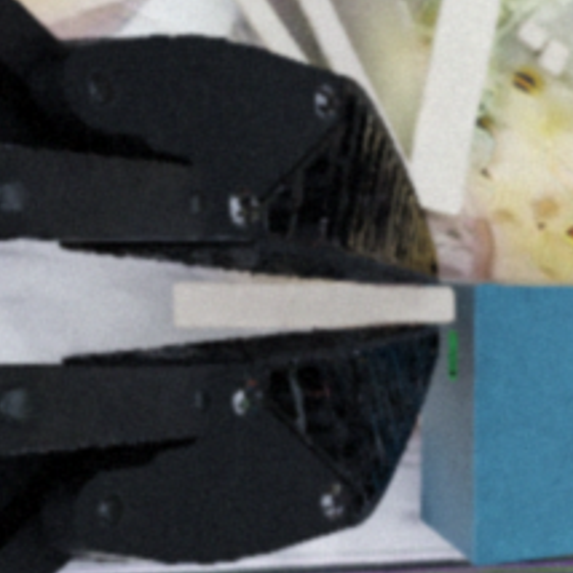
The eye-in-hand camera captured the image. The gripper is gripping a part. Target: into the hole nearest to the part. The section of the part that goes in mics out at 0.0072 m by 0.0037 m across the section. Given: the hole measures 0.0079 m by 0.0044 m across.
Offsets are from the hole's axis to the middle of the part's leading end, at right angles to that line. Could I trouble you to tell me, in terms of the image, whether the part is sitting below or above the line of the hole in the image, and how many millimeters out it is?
Above, 9.7 mm
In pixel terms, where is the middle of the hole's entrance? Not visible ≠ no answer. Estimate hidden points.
(452, 355)
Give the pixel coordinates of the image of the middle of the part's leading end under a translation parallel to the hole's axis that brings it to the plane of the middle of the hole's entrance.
(459, 305)
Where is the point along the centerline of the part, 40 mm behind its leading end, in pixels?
(214, 305)
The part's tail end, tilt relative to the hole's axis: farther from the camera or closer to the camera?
farther
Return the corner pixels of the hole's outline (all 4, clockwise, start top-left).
(449, 334), (456, 336), (455, 377), (449, 374)
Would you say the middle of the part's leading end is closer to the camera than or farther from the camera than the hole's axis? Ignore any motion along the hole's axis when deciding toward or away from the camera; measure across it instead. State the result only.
closer
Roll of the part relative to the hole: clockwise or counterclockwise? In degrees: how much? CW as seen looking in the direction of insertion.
Unclear from this view: somewhere between 7° clockwise and 26° counterclockwise. I'd look again from closer, or from another side.
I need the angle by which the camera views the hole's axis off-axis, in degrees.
74°
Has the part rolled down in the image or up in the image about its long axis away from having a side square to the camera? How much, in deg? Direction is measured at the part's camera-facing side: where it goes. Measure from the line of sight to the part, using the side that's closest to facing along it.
Can't tell exactly from this view: somewhere between 31° up and 2° down. A closer look or another angle would help.
